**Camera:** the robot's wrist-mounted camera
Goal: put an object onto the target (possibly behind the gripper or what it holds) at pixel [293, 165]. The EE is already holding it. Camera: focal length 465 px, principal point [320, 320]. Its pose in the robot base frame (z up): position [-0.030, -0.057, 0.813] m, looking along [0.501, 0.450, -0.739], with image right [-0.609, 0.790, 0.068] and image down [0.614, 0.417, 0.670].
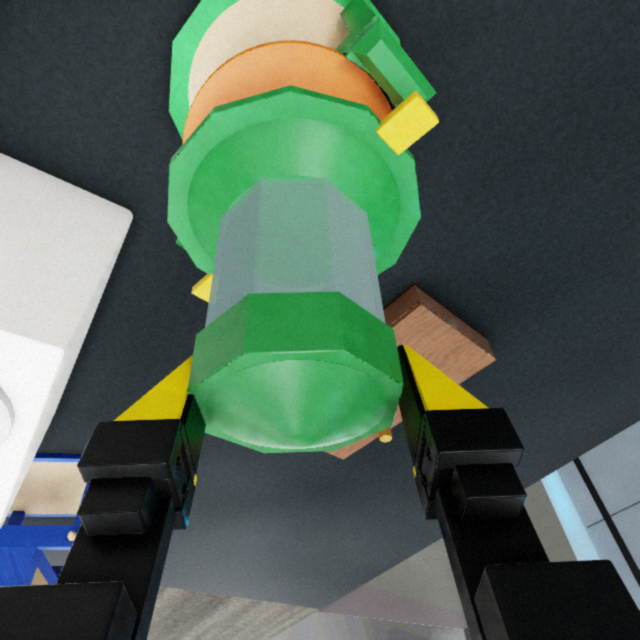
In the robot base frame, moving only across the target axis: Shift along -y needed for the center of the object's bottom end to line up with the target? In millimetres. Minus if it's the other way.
0.5
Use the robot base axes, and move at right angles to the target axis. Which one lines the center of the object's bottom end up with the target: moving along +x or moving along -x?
-x
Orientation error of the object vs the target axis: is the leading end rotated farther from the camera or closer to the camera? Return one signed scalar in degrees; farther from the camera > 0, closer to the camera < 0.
-8
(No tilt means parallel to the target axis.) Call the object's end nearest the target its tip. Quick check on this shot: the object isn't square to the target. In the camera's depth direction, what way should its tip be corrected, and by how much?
Away from the camera, 8°
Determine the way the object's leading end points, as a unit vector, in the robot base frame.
[-0.13, -0.07, -0.99]
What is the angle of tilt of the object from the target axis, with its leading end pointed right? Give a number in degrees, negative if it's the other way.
2
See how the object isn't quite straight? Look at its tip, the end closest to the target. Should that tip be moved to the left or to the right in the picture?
Left
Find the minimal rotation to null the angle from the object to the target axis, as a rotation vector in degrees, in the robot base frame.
[4, -8, 0]
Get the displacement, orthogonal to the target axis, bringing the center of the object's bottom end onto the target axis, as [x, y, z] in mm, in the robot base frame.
[-1.3, -0.5, 0.0]
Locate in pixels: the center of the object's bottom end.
[295, 212]
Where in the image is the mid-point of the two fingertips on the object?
[297, 356]
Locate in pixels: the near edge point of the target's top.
[286, 42]
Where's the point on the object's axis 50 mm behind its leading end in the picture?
[296, 297]
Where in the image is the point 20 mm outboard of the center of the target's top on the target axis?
[294, 183]
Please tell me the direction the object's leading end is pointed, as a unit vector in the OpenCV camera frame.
[-0.04, -0.77, 0.63]
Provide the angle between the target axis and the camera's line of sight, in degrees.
24°
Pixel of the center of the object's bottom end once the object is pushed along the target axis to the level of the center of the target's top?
[292, 168]
